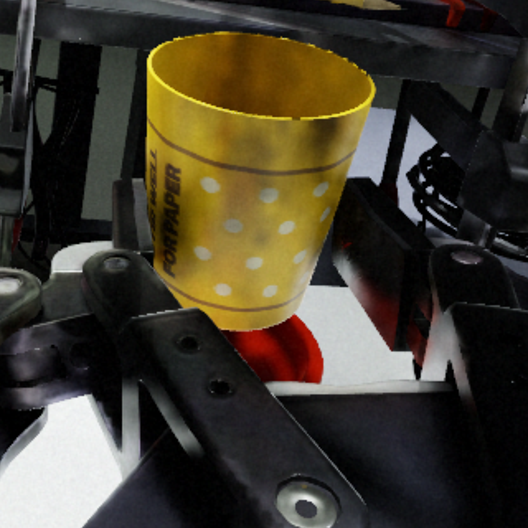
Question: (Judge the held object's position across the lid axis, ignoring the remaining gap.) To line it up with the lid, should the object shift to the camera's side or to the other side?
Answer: the camera's side
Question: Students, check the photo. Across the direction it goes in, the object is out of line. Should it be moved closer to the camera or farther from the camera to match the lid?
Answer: Closer
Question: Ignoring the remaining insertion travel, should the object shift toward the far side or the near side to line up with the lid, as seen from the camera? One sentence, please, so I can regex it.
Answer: It should shift toward the near side.
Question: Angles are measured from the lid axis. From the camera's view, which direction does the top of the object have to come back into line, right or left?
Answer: Right
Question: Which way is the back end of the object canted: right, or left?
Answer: It's canted left.
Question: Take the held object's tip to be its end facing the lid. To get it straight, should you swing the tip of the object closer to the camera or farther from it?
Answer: closer
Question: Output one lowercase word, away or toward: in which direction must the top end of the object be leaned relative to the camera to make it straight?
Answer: away
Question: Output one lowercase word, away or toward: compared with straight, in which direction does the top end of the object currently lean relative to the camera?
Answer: toward
